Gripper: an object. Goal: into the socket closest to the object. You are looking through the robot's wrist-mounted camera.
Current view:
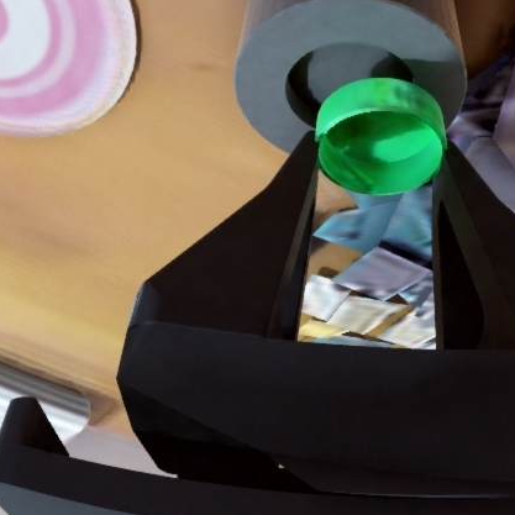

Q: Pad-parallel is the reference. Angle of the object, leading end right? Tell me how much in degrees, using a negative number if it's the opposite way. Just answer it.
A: -1.6

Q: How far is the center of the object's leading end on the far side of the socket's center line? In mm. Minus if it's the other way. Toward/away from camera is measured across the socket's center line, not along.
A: +3.1

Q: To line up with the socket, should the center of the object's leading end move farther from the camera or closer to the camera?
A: Closer

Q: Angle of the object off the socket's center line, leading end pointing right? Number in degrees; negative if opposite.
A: +0.7

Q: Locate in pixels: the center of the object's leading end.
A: [379, 120]

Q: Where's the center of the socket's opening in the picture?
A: [350, 92]

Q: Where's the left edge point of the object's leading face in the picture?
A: [317, 121]

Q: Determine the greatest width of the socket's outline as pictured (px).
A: 130 px

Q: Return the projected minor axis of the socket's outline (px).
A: 94 px

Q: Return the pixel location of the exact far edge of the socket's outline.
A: [351, 136]

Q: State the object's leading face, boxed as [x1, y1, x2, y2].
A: [317, 74, 442, 162]

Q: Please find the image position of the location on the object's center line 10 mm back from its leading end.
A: [380, 151]

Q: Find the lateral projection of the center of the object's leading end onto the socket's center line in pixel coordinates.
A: [350, 112]

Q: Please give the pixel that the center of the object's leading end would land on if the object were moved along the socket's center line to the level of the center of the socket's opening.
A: [379, 100]

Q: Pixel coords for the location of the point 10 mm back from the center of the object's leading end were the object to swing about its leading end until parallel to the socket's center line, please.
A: [381, 152]

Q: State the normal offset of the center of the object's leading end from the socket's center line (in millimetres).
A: 7.6 mm
